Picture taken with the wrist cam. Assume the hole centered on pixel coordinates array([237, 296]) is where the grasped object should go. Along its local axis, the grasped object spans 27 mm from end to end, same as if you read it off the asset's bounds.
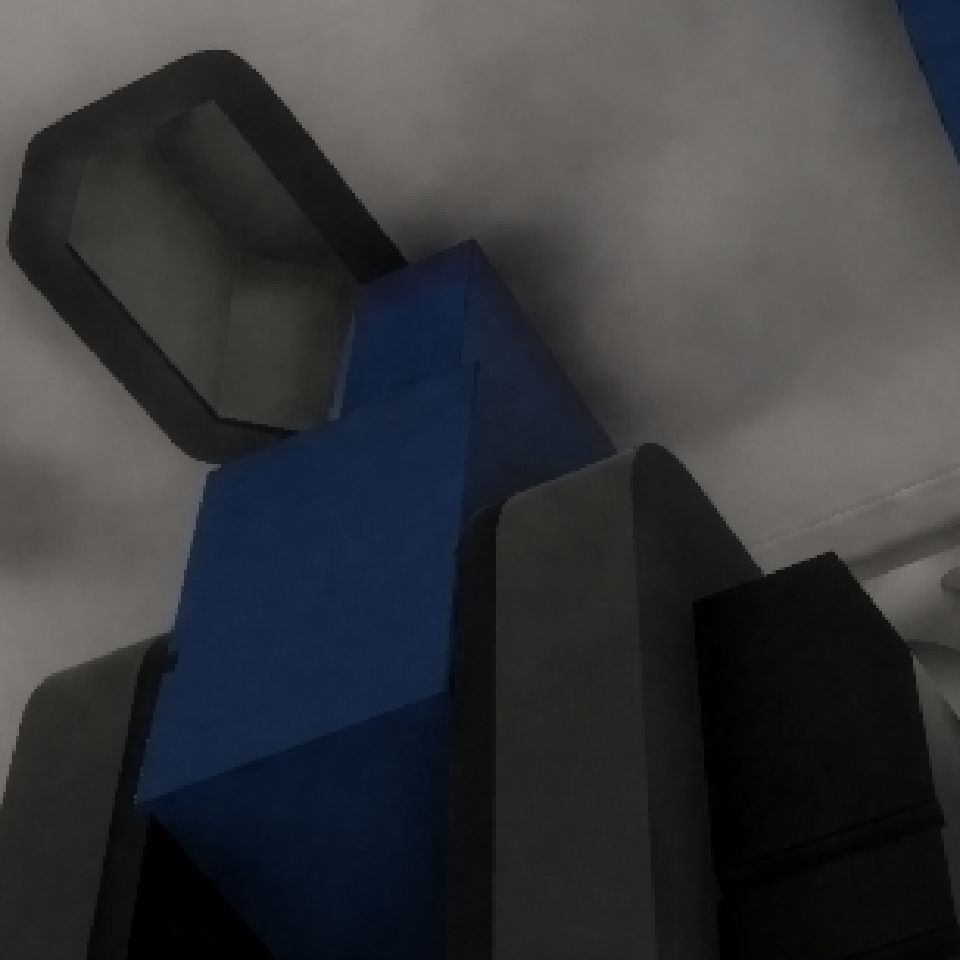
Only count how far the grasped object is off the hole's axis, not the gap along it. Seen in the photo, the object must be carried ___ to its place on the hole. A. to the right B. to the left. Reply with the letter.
B
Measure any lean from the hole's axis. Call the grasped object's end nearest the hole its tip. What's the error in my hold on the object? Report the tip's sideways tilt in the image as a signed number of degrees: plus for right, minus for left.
4°
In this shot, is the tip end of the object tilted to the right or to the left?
It's tilted to the right.
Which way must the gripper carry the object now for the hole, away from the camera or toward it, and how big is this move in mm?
Toward the camera, 3.7 mm.
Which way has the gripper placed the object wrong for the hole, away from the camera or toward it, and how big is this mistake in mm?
Away from the camera, 3.7 mm.
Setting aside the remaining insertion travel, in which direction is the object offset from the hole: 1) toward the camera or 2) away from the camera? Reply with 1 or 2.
2
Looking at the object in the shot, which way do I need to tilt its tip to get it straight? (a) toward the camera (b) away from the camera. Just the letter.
a
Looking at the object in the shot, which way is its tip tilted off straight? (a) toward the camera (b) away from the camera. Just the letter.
b
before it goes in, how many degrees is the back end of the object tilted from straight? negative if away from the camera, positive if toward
+4°
